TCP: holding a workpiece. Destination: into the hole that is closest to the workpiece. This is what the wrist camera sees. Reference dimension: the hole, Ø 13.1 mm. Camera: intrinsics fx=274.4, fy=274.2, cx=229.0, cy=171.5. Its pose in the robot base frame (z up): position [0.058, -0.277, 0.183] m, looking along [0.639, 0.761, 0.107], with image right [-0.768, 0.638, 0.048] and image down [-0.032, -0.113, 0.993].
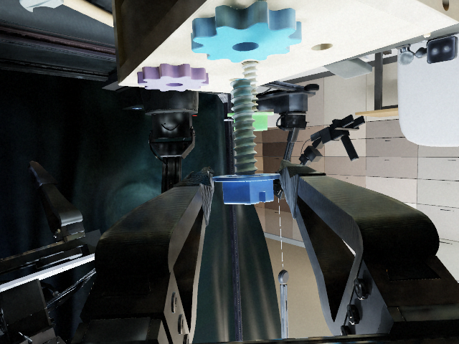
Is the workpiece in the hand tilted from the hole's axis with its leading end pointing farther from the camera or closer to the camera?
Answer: Farther
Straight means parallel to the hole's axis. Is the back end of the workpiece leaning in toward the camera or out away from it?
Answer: toward
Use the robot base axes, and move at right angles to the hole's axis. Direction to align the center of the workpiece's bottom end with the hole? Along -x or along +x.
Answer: -x
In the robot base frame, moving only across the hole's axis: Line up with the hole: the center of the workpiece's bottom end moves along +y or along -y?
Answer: +y
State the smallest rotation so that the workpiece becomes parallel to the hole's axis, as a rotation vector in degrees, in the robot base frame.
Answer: [-3, 3, 0]
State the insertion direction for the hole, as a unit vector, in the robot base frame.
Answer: [0.00, 0.00, -1.00]
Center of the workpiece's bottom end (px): x=240, y=81
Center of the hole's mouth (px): x=245, y=47
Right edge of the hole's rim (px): x=259, y=46
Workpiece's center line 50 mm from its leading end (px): x=245, y=181
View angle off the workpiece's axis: 74°
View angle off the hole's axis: 72°
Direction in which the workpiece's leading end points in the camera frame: [-0.05, -1.00, -0.03]
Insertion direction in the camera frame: [-0.05, -0.99, -0.11]
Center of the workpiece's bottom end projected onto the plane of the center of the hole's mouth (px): x=239, y=46
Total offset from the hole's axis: 3.7 mm
